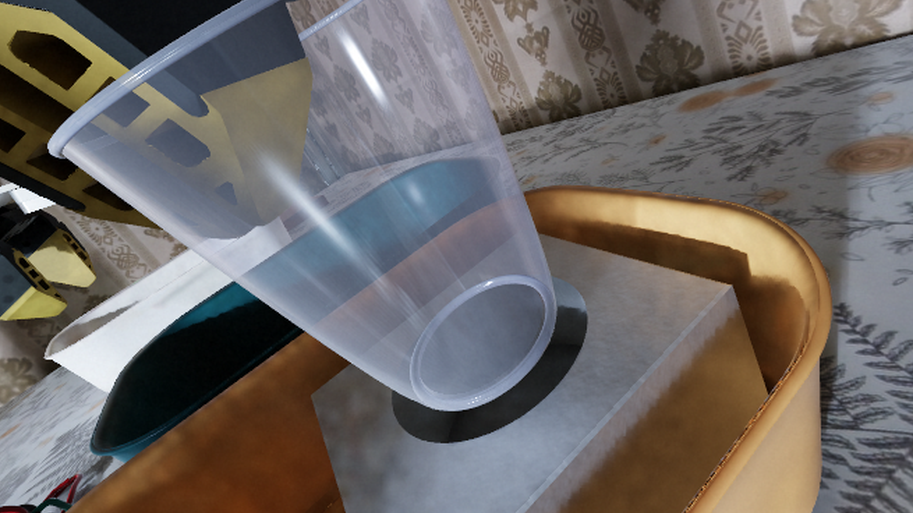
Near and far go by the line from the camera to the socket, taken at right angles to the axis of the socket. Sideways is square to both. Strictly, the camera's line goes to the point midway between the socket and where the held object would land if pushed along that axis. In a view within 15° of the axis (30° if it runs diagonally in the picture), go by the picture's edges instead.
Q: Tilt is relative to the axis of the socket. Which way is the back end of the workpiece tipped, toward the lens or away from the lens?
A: Toward the lens
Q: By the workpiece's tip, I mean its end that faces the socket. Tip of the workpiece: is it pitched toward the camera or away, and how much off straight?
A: Away, 3°
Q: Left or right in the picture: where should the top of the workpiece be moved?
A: Right
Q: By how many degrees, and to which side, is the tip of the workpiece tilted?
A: 4° to the right
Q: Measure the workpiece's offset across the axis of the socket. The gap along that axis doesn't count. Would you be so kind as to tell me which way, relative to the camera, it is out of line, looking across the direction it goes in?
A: Toward the camera
